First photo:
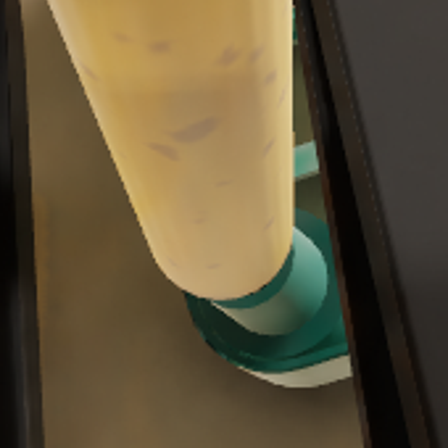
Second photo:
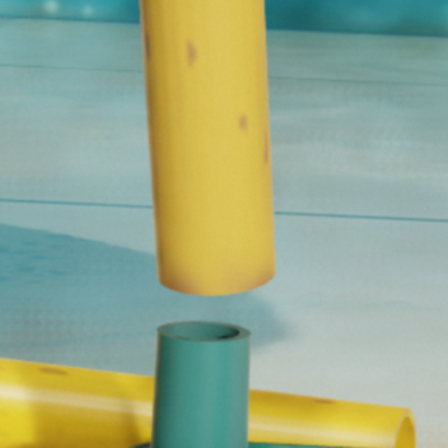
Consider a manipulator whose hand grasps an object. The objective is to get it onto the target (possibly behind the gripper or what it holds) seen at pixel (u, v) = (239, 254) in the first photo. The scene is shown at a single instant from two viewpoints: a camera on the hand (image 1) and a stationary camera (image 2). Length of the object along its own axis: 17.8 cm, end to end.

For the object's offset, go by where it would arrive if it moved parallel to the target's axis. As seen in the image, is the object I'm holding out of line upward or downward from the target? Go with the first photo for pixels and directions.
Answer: upward
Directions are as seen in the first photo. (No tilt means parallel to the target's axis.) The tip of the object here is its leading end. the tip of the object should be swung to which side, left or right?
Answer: right
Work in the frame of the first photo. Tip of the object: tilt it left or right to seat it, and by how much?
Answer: Right by 12°
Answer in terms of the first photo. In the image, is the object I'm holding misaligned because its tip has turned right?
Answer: No
